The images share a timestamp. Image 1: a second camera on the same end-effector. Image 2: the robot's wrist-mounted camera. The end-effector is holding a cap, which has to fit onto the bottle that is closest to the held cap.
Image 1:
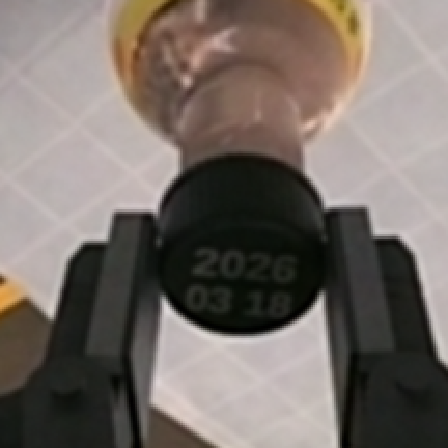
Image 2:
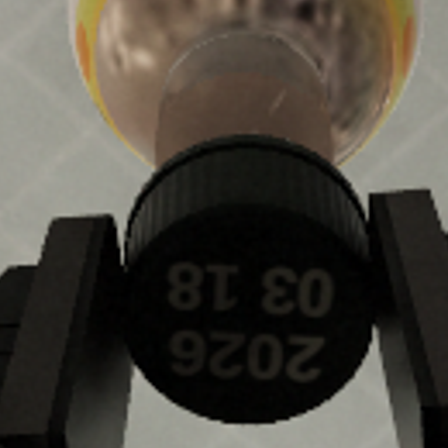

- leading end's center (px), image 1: (241, 219)
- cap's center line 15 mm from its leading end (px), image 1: (241, 276)
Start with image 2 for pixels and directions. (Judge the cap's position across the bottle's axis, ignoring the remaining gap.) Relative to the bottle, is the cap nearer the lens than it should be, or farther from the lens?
Farther
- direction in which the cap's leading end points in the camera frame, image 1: [0.06, -0.60, 0.80]
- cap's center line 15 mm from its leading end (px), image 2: (248, 314)
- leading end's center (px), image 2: (247, 244)
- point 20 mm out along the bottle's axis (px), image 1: (242, 238)
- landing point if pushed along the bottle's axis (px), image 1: (240, 158)
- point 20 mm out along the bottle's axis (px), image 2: (243, 227)
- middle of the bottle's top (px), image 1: (241, 171)
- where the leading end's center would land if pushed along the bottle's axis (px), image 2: (247, 176)
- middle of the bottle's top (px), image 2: (243, 155)
